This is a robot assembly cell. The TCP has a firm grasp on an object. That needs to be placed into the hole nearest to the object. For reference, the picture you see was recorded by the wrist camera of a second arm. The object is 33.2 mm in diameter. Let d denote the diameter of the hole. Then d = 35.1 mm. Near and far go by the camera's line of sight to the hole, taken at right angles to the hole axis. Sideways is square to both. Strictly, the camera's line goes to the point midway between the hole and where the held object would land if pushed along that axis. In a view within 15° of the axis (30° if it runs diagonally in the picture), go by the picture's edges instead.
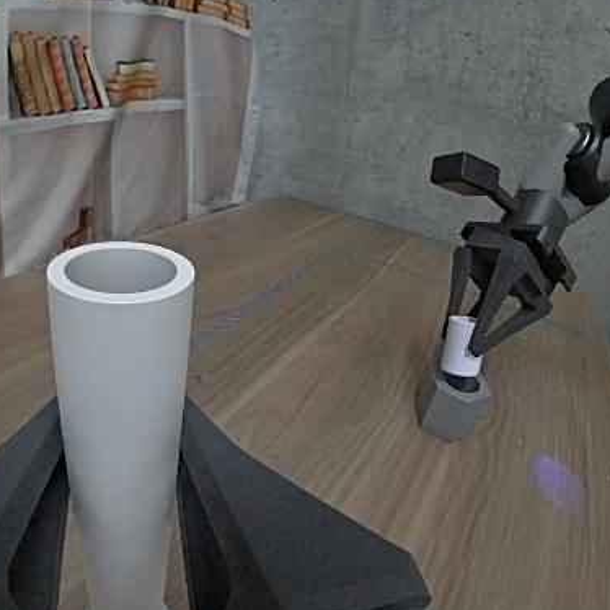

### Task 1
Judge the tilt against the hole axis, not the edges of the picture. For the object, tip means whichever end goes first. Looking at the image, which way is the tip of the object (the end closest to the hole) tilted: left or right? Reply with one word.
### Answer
right

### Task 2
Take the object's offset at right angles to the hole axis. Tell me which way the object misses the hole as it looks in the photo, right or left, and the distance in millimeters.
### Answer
Left, 4.9 millimeters

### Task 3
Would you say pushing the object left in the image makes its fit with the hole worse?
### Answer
Yes

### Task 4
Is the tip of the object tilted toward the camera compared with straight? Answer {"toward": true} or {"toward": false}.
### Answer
{"toward": true}

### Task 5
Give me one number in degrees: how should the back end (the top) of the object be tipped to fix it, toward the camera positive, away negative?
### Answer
+14°

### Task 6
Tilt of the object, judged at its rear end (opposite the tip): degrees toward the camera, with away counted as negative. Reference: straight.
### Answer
-14°
